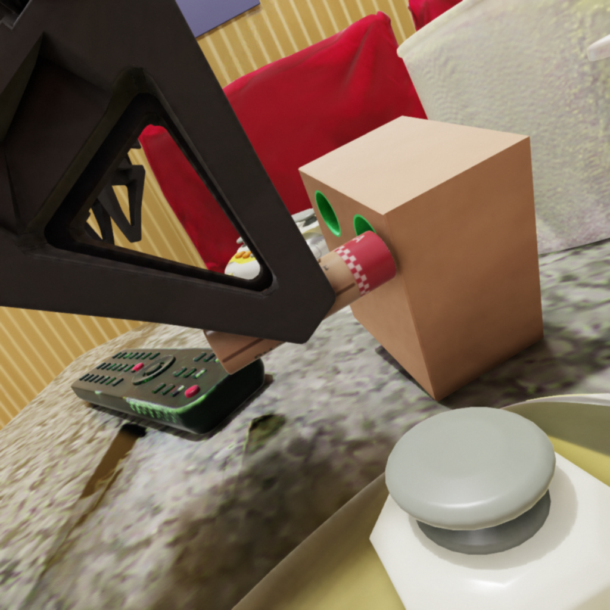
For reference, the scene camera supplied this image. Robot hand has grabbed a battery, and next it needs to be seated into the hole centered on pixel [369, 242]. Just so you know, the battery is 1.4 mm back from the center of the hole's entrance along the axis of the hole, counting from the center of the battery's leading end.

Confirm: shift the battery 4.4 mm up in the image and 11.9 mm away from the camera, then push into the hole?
Yes. It's already straight, so go ahead.
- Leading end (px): (385, 251)
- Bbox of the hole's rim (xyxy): [354, 216, 384, 266]
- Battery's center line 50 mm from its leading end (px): (216, 350)
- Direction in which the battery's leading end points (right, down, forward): [0.86, -0.50, 0.12]
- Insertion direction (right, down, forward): [0.87, -0.48, 0.12]
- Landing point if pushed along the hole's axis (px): (389, 249)
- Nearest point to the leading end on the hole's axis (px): (365, 244)
